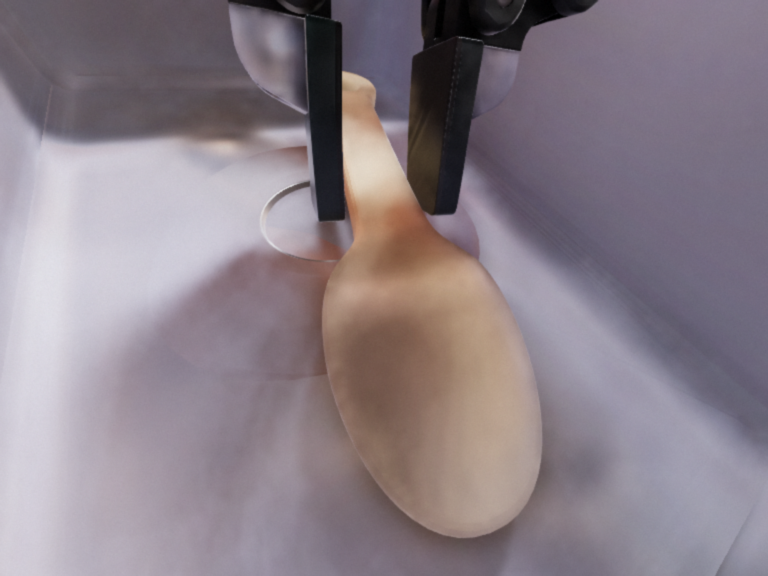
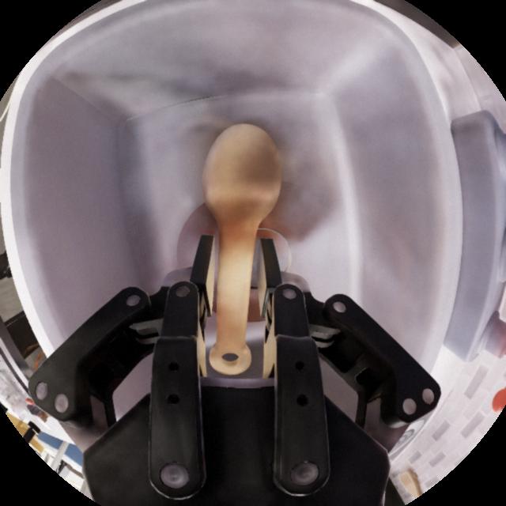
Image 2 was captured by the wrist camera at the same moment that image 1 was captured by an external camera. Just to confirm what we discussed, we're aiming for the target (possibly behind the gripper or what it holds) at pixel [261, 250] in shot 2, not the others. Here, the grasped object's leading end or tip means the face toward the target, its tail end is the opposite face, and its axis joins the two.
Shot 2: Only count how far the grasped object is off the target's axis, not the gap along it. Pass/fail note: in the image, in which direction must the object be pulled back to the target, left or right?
Right
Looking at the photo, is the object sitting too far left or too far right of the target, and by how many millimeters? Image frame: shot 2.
Too far left, 17.9 mm
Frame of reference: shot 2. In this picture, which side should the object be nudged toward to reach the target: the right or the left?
It should be nudged toward the right.
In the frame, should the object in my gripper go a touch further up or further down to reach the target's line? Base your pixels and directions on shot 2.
up
